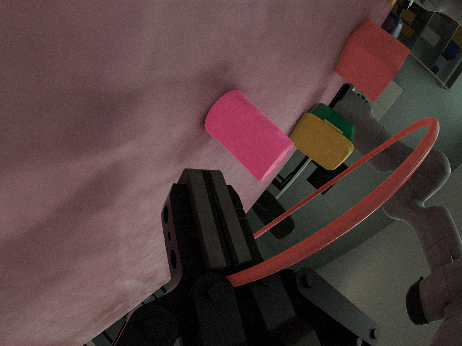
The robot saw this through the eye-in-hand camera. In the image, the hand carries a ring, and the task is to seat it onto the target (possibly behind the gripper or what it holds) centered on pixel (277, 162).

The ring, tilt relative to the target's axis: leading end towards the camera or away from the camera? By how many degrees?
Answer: 1° away
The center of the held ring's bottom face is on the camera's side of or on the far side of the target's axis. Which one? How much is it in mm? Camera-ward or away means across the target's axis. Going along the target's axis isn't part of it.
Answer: Hard to tell from this view: probably between 8.0 mm to the camera's side and 10.0 mm to the far side. A closer look or another angle would help.
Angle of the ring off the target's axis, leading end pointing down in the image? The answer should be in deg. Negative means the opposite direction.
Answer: -13
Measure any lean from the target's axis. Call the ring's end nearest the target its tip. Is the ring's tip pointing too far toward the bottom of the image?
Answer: No
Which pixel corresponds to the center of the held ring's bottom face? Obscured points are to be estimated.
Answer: (317, 199)
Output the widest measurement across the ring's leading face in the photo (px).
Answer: 288
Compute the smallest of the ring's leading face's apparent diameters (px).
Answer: 36
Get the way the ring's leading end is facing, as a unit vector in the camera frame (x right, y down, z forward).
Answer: [-0.53, -0.82, 0.22]
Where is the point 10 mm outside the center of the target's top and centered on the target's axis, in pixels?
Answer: (291, 175)
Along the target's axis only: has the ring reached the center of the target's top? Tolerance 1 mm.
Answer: no
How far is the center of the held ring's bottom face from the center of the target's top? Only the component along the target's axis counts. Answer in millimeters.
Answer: 28.8 mm
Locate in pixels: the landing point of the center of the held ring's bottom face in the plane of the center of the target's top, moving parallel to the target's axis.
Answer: (277, 163)
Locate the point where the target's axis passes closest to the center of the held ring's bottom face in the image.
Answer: (317, 199)
